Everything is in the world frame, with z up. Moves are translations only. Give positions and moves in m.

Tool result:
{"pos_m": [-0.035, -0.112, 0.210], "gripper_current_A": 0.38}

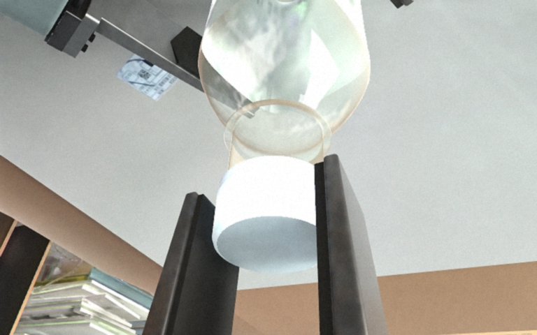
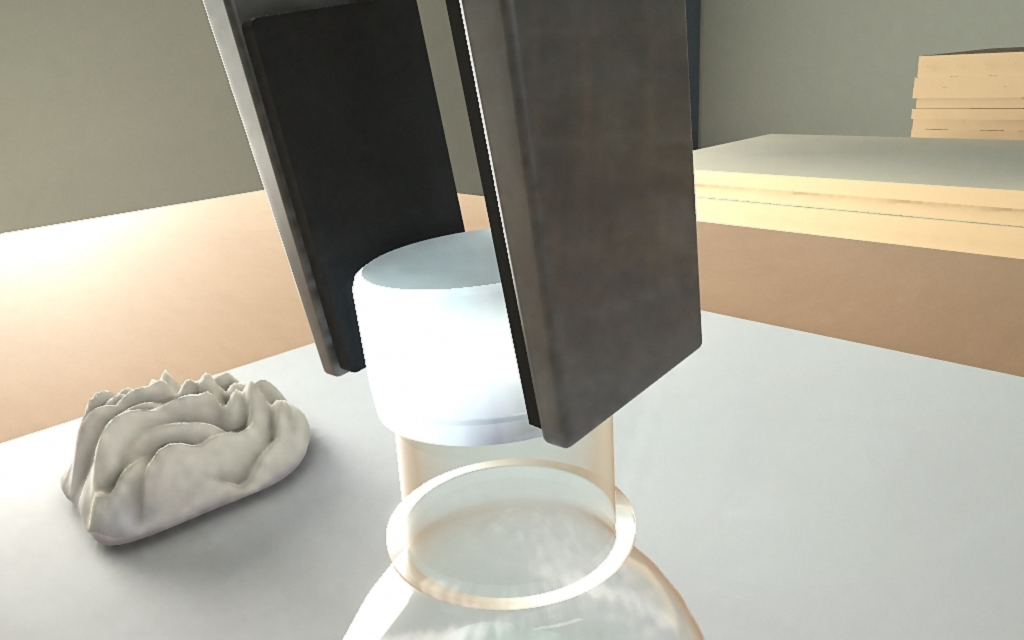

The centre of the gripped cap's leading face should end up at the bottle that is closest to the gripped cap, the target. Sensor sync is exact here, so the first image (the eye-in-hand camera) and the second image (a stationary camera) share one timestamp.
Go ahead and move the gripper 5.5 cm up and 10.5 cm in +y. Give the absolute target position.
[-0.035, -0.007, 0.265]
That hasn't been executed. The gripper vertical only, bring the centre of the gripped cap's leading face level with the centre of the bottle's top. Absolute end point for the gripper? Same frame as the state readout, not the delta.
[-0.035, -0.112, 0.207]
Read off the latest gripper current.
0.38 A
